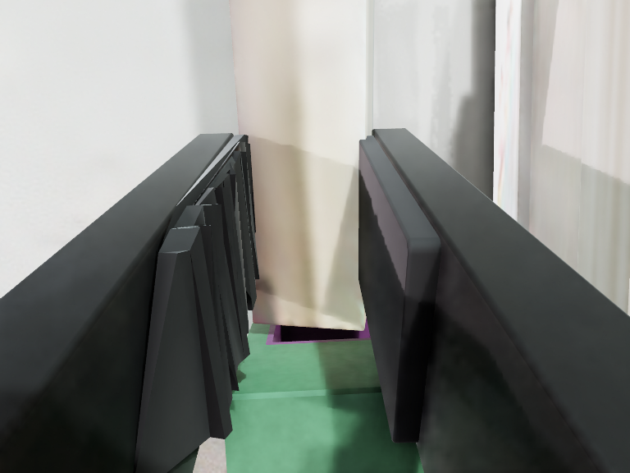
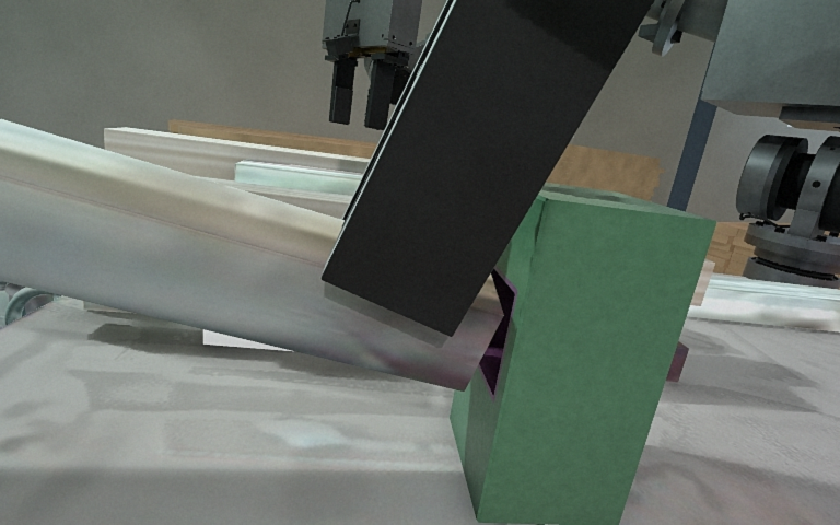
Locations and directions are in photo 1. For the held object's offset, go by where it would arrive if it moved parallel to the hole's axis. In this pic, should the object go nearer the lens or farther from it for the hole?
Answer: Farther

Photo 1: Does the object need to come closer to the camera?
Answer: No.

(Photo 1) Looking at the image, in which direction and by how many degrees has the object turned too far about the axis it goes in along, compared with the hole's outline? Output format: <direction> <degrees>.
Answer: clockwise 13

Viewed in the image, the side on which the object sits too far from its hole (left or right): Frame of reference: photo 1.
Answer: Left

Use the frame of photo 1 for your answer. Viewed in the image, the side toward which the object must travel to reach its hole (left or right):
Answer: Right

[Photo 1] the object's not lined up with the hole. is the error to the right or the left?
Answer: to the left

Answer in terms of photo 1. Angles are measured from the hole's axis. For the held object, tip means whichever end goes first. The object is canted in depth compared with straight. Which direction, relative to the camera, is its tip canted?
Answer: Away from the camera

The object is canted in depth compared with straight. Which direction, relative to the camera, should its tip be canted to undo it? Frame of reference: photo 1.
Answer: Toward the camera

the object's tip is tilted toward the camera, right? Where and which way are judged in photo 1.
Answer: no

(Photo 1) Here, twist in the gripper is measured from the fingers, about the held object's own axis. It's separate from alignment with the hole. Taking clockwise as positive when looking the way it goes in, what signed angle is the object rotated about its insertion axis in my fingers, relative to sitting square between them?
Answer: 11°

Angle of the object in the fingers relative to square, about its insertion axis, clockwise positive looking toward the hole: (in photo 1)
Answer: +11°
